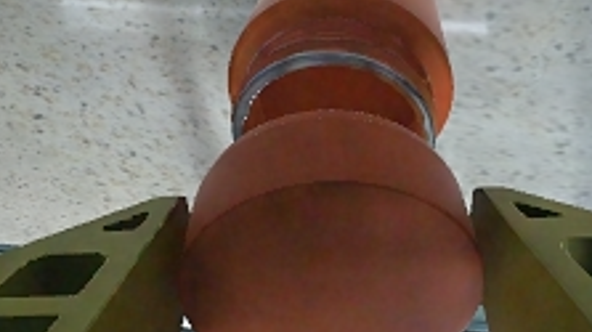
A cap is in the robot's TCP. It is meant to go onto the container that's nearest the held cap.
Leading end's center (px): (328,214)
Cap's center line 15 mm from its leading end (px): (331,281)
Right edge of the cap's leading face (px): (453,221)
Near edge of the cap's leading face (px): (341,109)
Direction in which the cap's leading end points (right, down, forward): [-0.02, -0.47, 0.88]
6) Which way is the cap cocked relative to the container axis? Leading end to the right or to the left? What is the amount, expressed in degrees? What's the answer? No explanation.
Left, 7°
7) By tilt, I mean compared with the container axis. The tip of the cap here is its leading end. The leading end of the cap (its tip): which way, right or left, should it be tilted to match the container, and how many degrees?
Right, 7°
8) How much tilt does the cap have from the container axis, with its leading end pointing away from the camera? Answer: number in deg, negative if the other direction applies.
2
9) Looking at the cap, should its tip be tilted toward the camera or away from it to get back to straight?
toward
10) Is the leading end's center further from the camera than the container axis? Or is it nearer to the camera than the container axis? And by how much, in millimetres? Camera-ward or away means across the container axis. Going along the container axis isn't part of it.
Further, 10.2 mm
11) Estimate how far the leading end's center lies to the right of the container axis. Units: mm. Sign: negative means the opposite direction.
1.2
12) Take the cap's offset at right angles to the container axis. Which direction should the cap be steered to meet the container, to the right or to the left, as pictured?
It should be steered to the left.
